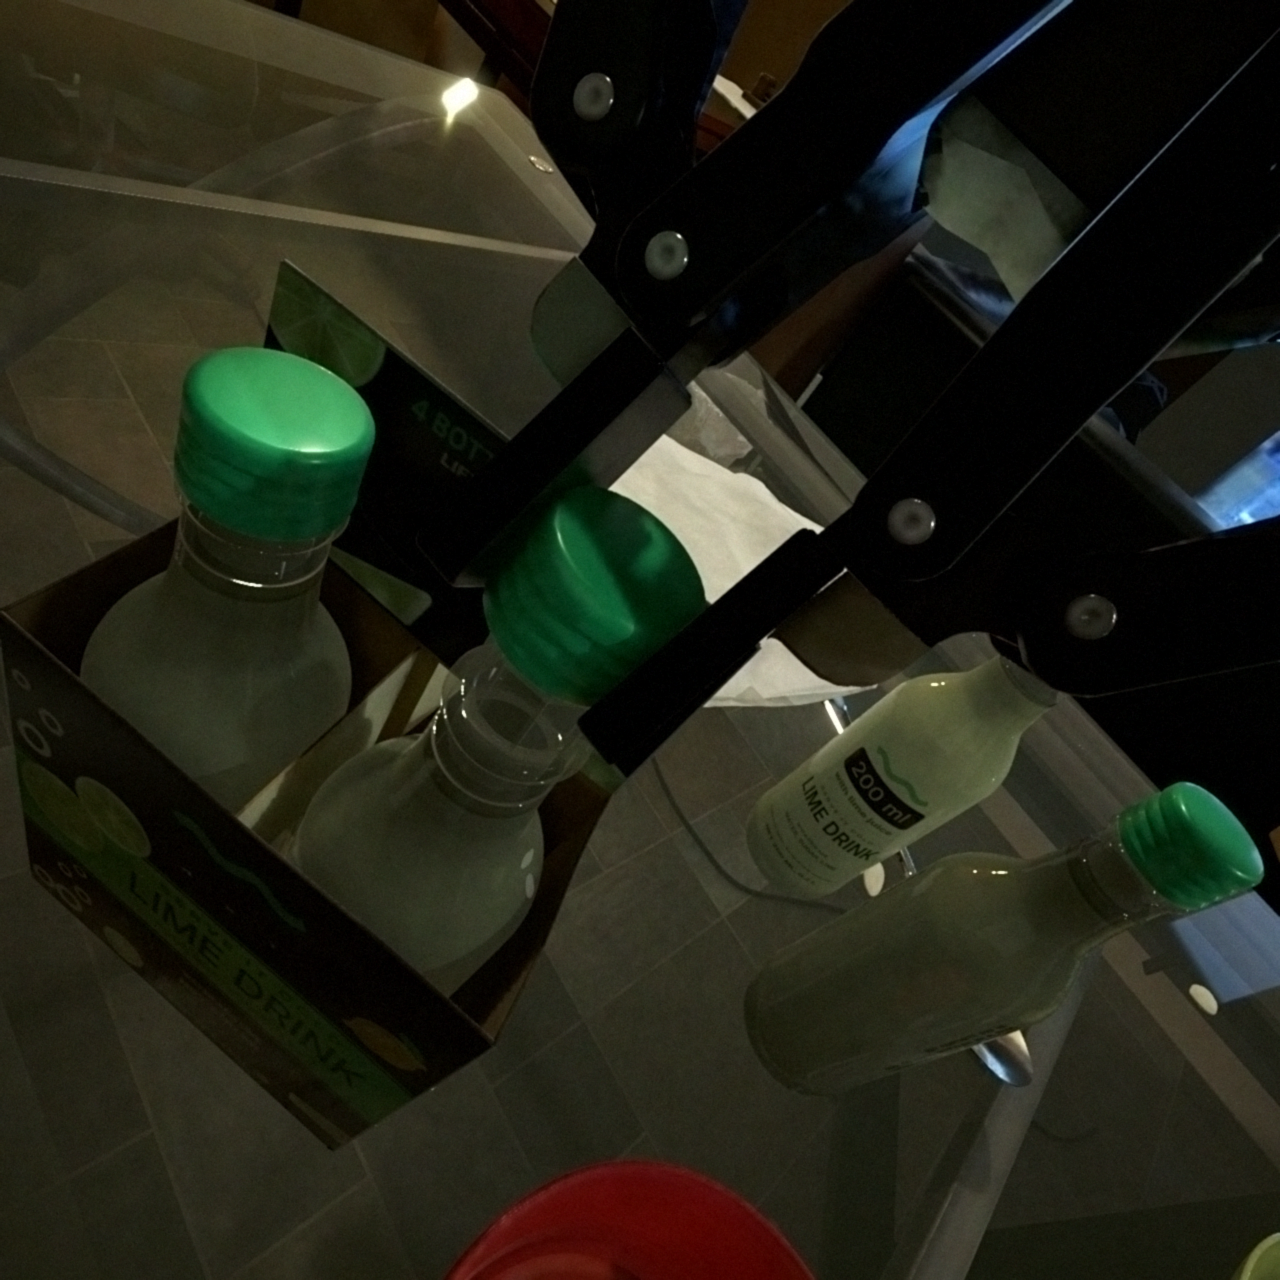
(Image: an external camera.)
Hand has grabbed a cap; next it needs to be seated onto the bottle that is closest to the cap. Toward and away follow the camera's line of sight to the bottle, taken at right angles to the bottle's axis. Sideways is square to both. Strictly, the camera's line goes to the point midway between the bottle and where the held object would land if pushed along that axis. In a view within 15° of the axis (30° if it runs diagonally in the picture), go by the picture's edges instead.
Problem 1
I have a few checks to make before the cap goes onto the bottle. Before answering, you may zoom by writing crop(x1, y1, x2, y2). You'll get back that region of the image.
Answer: crop(410, 500, 730, 820)
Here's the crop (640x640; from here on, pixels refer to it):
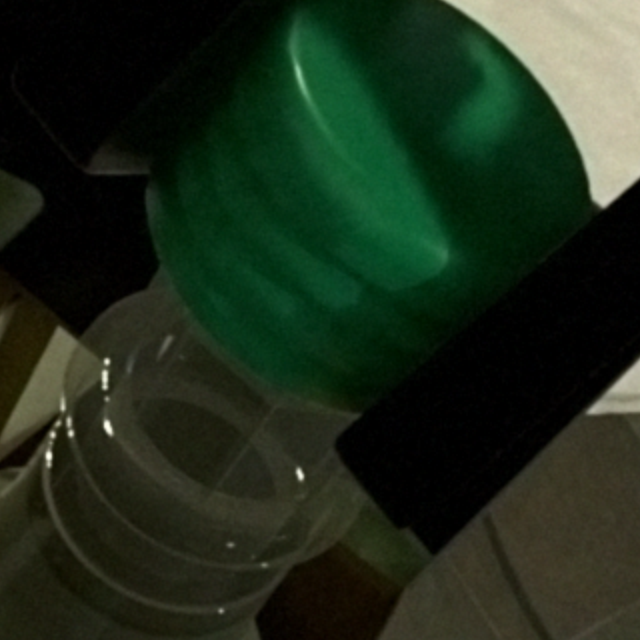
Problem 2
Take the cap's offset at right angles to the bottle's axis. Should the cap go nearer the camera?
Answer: No
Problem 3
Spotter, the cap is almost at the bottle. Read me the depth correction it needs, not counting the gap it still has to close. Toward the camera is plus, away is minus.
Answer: -0.6 mm
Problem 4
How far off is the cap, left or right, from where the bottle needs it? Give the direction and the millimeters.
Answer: 1.5 mm left
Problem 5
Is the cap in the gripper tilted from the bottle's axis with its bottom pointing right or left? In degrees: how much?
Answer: 7° left
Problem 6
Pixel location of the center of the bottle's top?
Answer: [306, 302]
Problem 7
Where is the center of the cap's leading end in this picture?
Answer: [308, 261]
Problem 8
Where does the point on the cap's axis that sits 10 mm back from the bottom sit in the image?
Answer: [387, 176]
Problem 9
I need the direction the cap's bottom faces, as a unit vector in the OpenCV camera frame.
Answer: [-0.58, 0.56, 0.60]
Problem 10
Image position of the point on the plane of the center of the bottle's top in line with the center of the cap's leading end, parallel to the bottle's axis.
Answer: [285, 295]
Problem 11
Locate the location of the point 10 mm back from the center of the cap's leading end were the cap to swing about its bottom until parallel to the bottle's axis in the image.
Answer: [371, 168]
